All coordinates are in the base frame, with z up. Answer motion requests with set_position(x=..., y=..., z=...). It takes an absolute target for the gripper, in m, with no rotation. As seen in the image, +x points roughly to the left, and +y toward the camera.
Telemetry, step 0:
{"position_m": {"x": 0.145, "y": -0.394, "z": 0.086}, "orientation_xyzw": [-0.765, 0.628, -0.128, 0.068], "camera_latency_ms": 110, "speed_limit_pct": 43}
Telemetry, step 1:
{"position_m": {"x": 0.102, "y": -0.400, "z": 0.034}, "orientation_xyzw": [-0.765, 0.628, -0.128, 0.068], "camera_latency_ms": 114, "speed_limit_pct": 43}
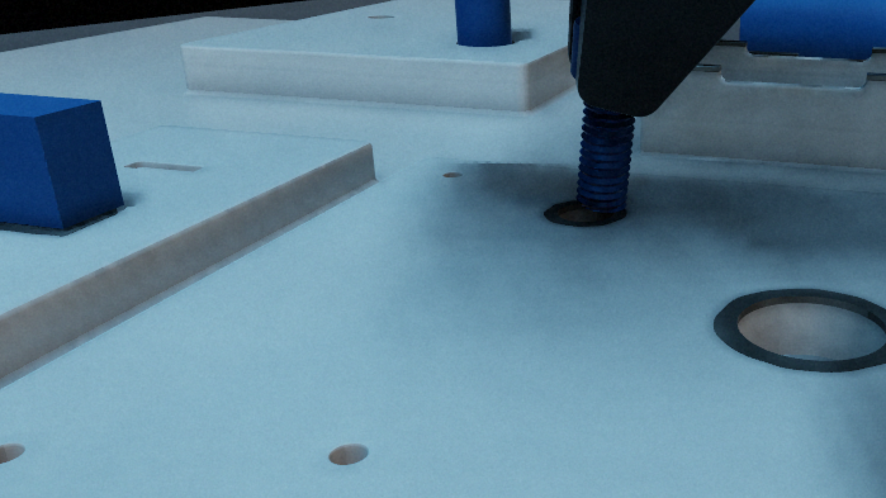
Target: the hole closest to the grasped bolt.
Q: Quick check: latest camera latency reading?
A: 114 ms

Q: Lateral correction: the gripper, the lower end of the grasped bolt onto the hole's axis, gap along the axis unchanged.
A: set_position(x=0.104, y=-0.398, z=0.034)

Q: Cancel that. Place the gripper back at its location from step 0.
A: set_position(x=0.145, y=-0.394, z=0.086)
